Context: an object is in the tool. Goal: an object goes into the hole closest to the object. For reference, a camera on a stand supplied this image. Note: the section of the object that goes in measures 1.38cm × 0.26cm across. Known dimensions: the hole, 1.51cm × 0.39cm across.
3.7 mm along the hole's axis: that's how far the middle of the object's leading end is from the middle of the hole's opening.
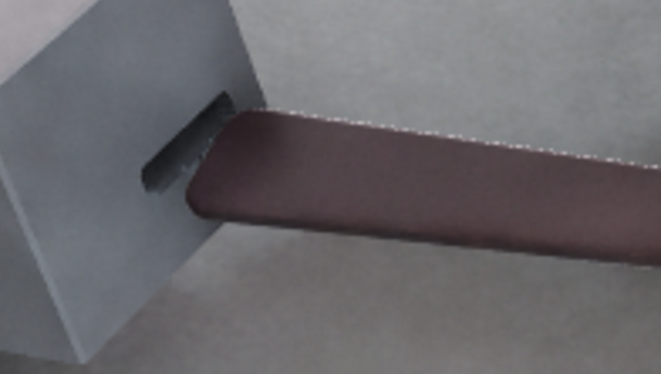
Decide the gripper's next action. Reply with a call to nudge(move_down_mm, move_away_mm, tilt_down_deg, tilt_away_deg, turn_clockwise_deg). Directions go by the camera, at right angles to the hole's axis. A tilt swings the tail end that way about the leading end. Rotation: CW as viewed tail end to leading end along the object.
nudge(-1.3, 1.4, -1, -7, 12)
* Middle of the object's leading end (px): (207, 160)
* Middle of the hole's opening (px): (189, 144)
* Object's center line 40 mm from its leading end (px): (574, 206)
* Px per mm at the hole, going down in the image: 10.1
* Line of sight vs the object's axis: 57°
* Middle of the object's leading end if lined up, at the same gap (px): (218, 148)
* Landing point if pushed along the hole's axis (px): (178, 157)
